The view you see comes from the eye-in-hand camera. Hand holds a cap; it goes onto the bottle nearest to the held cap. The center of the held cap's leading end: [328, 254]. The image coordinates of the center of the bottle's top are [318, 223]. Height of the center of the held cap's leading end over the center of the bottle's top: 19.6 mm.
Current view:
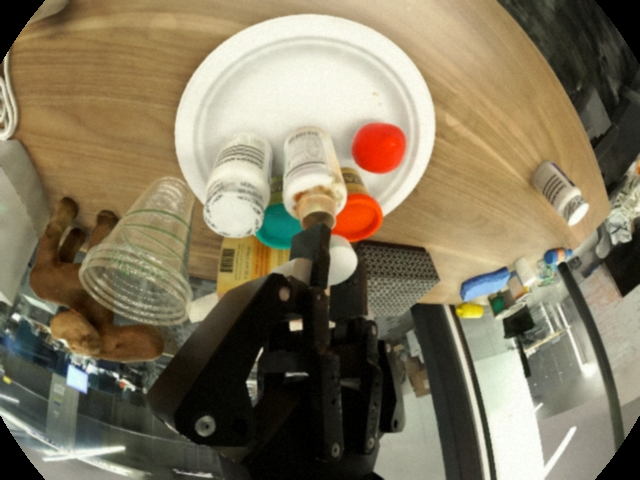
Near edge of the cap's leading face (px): [324, 235]
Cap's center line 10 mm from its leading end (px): [333, 266]
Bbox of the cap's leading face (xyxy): [304, 234, 350, 273]
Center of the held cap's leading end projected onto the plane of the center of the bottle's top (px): [324, 229]
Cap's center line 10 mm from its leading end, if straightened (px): [330, 269]

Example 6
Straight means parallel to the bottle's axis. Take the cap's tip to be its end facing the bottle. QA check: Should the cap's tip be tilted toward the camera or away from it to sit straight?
The tip should be tilted 14° toward the camera.

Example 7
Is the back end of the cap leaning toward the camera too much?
Yes

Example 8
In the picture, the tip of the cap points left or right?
left

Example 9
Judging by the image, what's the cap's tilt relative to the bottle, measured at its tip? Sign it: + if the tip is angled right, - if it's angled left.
-12°

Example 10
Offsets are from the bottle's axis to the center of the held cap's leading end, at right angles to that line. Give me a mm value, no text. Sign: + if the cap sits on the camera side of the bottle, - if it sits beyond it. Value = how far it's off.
-6

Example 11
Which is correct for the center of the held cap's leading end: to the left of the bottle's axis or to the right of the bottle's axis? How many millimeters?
Right, 3 mm

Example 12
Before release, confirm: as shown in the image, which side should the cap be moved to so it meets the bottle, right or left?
Left
